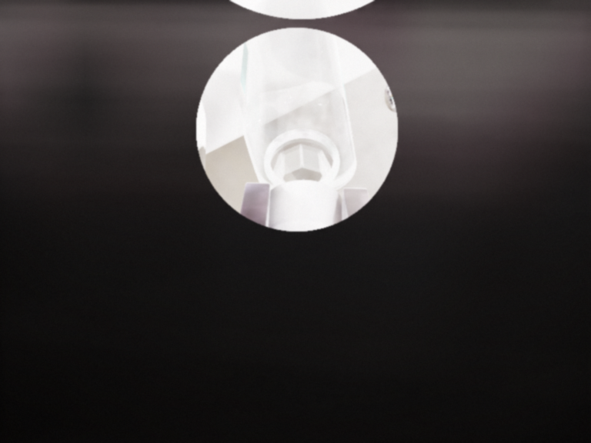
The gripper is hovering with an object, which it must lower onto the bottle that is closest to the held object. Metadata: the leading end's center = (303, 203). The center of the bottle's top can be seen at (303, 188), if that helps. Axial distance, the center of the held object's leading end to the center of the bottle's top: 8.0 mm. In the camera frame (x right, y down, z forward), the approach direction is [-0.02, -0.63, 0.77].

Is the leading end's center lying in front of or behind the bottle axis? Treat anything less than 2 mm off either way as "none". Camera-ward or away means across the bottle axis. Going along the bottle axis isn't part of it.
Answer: none
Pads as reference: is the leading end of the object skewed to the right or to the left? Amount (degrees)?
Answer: 0 degrees
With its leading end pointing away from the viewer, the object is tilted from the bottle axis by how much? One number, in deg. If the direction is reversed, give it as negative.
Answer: -16
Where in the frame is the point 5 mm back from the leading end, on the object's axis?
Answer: (303, 217)
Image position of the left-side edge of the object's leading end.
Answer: (264, 204)
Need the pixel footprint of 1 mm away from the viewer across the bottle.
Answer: 2.6
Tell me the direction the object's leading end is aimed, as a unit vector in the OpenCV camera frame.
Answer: [0.01, -0.82, 0.57]
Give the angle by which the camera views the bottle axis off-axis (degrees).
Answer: 36 degrees
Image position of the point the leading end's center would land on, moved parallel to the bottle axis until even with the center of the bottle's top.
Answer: (302, 187)
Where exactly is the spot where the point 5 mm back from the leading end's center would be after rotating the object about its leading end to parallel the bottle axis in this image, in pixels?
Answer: (304, 214)
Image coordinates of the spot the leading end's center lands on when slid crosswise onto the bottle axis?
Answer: (304, 204)
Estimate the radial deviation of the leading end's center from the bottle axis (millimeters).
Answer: 0.4 mm
